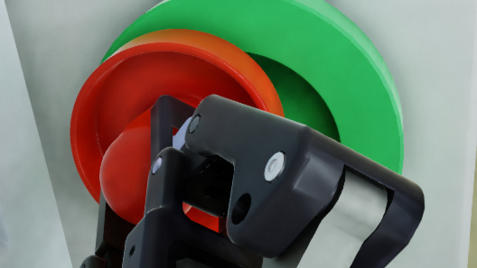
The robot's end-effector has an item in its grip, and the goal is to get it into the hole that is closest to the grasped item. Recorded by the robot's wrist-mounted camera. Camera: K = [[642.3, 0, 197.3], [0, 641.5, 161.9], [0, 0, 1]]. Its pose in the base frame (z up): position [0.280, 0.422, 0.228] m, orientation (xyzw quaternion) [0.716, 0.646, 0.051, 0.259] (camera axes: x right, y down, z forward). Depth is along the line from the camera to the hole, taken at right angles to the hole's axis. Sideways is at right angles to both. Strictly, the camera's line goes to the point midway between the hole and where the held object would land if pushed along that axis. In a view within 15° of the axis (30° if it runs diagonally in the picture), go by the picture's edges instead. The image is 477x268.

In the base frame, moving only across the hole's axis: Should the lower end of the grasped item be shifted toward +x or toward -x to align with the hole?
+x

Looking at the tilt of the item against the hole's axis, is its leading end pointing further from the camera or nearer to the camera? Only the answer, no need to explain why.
Further

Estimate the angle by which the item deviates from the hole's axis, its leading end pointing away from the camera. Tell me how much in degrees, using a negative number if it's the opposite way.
4
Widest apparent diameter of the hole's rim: 209 px
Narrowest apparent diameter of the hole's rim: 184 px
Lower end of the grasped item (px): [184, 129]

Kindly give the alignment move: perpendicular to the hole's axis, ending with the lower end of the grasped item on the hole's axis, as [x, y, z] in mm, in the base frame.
[11.2, 16.9, 0.0]
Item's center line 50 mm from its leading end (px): [143, 186]
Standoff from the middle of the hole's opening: 3 mm
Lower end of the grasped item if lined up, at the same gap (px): [233, 155]
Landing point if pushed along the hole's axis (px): [186, 126]
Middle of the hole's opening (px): [234, 152]

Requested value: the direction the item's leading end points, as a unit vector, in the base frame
[0.05, -0.05, -1.00]
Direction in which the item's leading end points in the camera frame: [0.23, -0.39, 0.89]

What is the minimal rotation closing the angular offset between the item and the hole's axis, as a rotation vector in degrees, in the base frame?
[3, 3, 0]
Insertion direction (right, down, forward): [0.26, -0.44, 0.86]
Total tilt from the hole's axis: 4°
